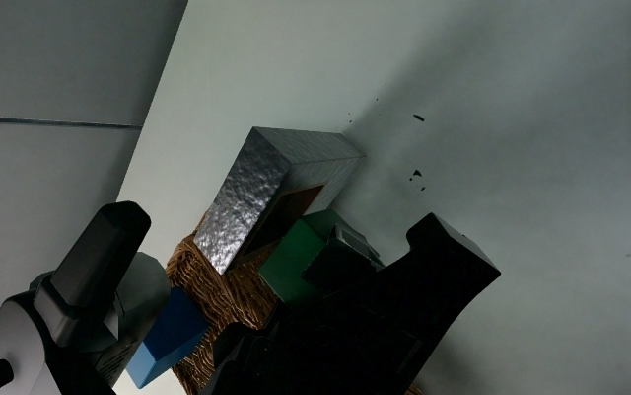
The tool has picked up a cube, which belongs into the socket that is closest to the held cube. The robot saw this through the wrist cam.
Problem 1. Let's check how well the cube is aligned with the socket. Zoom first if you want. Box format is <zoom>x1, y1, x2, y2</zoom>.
<zoom>180, 150, 350, 320</zoom>
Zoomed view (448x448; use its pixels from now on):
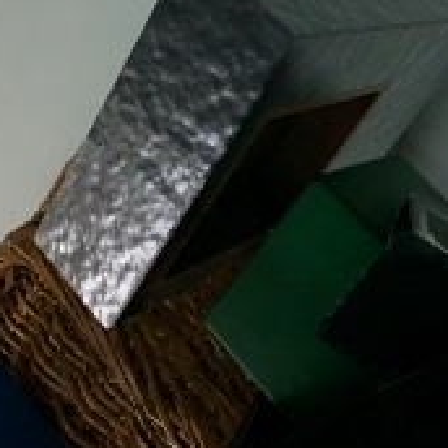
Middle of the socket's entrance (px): [278, 180]
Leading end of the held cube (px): [305, 228]
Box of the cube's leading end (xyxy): [197, 149, 398, 320]
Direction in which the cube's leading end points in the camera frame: [-0.69, -0.67, 0.26]
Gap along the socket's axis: 11.3 mm
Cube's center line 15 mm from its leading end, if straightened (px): [345, 270]
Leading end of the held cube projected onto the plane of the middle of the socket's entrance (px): [276, 198]
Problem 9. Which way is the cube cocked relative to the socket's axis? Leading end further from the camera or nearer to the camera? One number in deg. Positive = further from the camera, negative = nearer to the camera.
0
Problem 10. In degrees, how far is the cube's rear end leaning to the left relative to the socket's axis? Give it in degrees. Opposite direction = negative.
0
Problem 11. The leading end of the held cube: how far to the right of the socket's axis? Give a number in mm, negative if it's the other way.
-3.8
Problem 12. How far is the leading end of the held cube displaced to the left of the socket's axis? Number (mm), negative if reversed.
3.8
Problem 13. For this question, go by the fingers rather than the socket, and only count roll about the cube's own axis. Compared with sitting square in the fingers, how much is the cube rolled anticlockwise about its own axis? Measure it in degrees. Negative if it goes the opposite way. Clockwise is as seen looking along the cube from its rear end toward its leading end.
-1
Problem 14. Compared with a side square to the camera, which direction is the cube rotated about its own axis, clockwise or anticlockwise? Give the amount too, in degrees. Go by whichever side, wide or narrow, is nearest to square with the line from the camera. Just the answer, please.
Anticlockwise, 28 degrees
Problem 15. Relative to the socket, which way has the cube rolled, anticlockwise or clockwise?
Clockwise
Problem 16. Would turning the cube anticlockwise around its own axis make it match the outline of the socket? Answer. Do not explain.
Yes
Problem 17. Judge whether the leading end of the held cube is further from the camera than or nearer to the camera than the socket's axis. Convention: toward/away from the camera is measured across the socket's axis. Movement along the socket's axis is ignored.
Further
